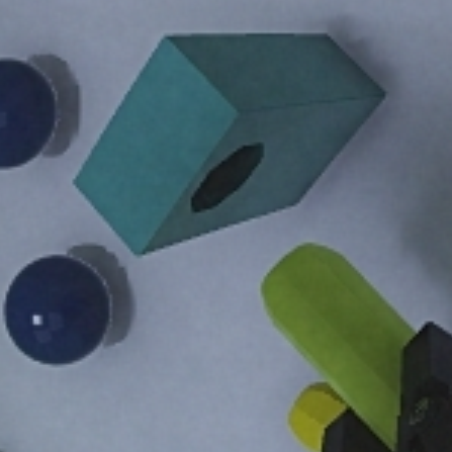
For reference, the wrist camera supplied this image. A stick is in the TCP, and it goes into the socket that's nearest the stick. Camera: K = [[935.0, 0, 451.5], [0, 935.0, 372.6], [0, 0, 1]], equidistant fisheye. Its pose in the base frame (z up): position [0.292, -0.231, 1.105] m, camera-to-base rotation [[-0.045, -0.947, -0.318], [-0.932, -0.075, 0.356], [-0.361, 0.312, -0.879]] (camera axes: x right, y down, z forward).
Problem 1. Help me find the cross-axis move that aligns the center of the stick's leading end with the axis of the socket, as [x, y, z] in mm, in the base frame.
[1.3, -1.3, -4.1]

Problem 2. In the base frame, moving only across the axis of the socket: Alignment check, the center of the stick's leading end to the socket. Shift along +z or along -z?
-z

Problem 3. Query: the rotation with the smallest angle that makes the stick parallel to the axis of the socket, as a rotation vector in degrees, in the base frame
[0, 0, 0]

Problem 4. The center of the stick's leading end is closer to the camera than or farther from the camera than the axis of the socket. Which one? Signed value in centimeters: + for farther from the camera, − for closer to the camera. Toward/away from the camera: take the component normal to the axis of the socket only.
-0.26

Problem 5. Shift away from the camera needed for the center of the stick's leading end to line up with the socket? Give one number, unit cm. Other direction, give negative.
+0.26

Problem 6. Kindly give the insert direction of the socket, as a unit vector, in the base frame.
[0.71, 0.70, 0.00]

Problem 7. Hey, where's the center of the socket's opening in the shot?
(227, 178)

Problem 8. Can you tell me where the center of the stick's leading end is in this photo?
(284, 265)

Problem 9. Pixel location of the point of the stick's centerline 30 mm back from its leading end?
(385, 372)

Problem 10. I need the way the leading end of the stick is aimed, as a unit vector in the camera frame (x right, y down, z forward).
[-0.69, -0.72, 0.02]

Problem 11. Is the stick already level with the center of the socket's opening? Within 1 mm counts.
No

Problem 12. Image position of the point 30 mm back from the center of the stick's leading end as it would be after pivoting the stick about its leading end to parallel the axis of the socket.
(384, 373)

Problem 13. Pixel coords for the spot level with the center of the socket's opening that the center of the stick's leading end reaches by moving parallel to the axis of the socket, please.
(212, 186)
